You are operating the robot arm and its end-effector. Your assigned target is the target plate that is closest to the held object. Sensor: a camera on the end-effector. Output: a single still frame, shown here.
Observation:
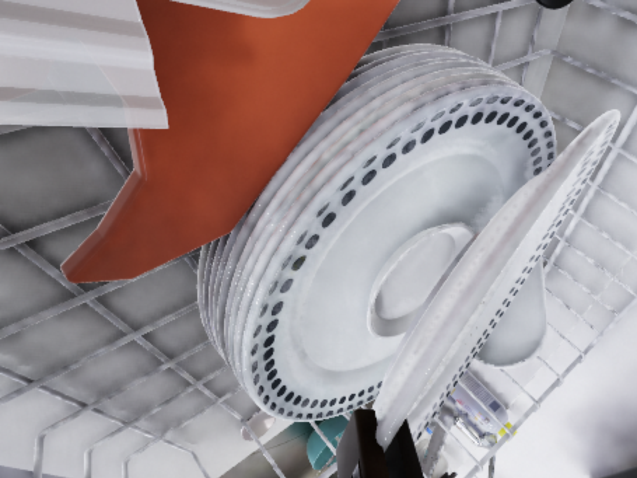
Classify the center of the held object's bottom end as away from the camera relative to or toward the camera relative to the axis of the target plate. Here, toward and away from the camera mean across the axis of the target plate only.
toward
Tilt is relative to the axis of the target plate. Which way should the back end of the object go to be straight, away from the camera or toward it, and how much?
Toward the camera, 10 degrees.
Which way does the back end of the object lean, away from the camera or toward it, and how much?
Away from the camera, 10 degrees.
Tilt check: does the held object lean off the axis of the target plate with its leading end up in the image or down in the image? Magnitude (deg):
9° down
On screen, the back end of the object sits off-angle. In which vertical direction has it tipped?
Up
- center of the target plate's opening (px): (430, 292)
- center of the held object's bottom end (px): (447, 312)
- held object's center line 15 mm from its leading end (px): (466, 325)
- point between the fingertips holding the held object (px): (369, 433)
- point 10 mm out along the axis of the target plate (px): (439, 301)
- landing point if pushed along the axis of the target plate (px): (418, 285)
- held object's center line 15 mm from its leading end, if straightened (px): (463, 327)
